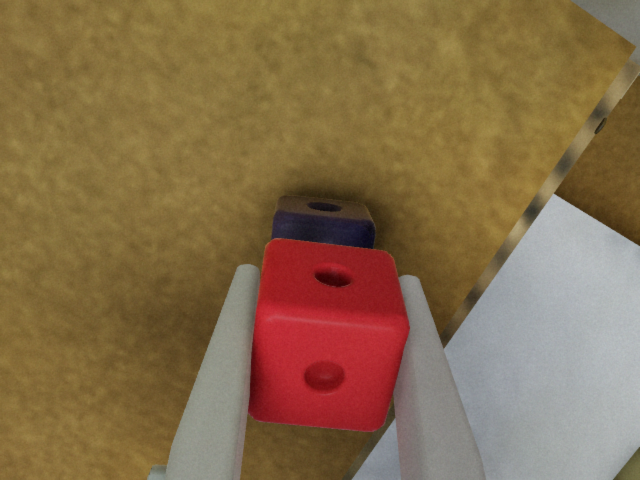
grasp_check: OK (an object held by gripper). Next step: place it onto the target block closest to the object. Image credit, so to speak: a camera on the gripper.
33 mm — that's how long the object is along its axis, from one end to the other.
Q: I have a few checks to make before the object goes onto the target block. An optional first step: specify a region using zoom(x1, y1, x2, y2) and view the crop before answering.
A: zoom(150, 170, 440, 460)
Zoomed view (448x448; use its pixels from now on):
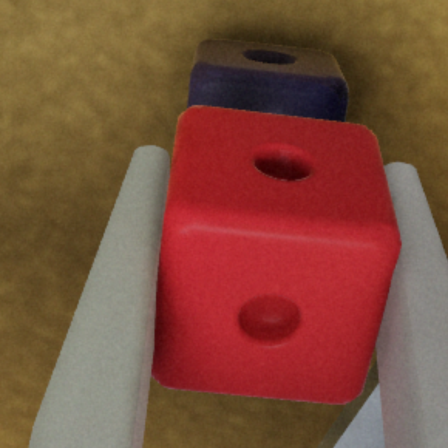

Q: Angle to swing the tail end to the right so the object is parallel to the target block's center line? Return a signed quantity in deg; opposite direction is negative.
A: 1

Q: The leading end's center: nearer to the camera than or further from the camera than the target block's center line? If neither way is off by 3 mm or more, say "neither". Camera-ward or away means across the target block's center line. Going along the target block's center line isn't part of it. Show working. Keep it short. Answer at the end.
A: Leading end at (266, 191), target block at (262, 152)
Gap along the axis ≈ 35.8 mm
Pushed straight on, it lands at (261, 130)
Its miss has a component of 22.4 px nearer to the camera
Scale that way ≈ 4.46 px/mm
Offset = 22.4 / 4.46 = 5.0 mm
Final answer: Nearer

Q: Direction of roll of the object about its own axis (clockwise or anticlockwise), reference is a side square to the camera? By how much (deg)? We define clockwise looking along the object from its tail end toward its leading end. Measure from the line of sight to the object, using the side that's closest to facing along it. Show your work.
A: Across its leading end, its midline runs from (173, 180) to (357, 201)
Square to the camera, that would run from (172, 193) to (359, 188)
So it's rolled about 10° clockwise
Final answer: Clockwise, 10°

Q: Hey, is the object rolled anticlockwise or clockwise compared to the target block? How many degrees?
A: Clockwise, 1°

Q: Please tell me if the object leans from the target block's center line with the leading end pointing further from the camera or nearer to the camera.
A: Nearer

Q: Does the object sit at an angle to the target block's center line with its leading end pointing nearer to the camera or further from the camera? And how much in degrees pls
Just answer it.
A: Nearer, 12°
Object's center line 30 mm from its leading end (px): (269, 306)
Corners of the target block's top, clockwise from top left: (192, 69), (348, 86), (327, 230), (178, 215)
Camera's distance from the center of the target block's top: 19.5 cm
